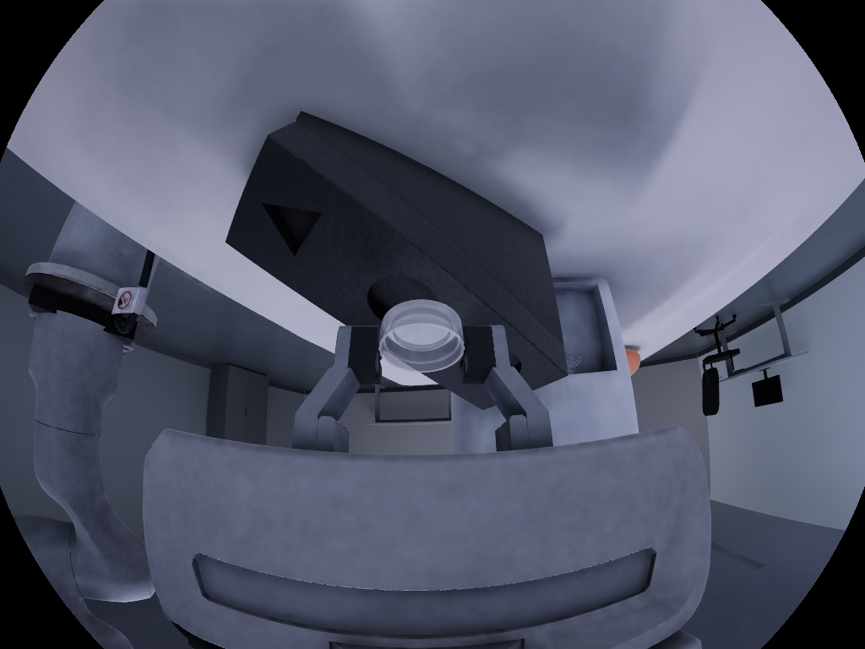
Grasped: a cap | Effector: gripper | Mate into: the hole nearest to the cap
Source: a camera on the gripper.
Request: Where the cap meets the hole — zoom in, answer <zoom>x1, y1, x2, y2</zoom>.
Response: <zoom>350, 190, 570, 410</zoom>
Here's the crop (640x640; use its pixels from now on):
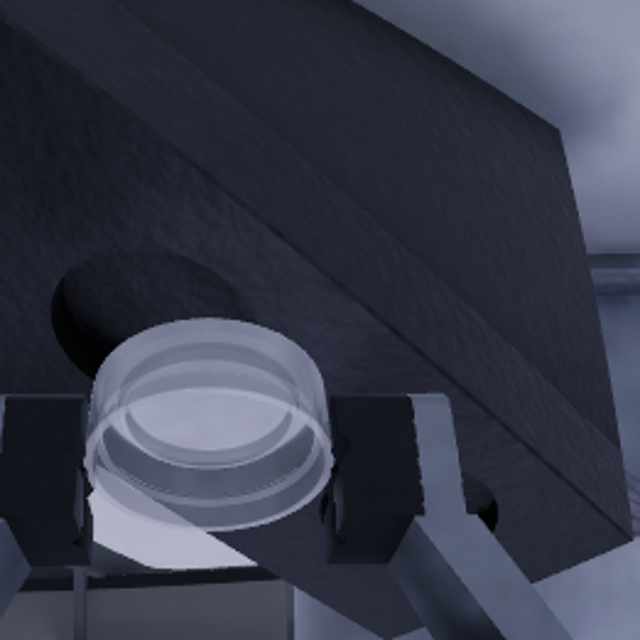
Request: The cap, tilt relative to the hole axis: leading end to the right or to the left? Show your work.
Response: Leading end at [208, 395]
10 mm back along its center line: [208, 455]
If it were straight, that would be at [195, 451]
The difference has a component of 14.1 px to the right
At about 7.77 px/mm, that's 14.1 / 7.77 = 1.8 mm
Its tail end leans asin(1.8 / 10) = 10° that way, so its leading end points to the left
Answer: left
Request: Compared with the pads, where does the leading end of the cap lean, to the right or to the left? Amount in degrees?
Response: 0°
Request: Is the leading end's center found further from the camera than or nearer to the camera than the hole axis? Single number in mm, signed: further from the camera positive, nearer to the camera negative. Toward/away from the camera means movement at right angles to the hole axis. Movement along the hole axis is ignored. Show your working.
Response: Leading end at [208, 395], hole at [153, 332]
Gap along the axis ≈ 15.7 mm
Pushed straight in, it lands at [226, 317]
Its miss has a component of 34.0 px nearer to the camera
Scale that way ≈ 4.81 px/mm
Offset = 34.0 / 4.81 = 7.1 mm
Answer: -7.1
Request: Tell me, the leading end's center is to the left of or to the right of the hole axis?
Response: right
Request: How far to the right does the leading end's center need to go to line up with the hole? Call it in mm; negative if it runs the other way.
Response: -10.0
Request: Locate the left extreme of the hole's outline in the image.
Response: [51, 305]
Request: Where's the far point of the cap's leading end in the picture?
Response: [187, 460]
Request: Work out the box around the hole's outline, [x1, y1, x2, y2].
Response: [50, 248, 259, 405]
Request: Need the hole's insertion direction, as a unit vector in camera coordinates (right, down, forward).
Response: [0.15, -0.72, 0.68]
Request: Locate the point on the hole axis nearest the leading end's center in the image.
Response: [129, 408]
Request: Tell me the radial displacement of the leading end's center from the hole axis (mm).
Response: 12.3 mm
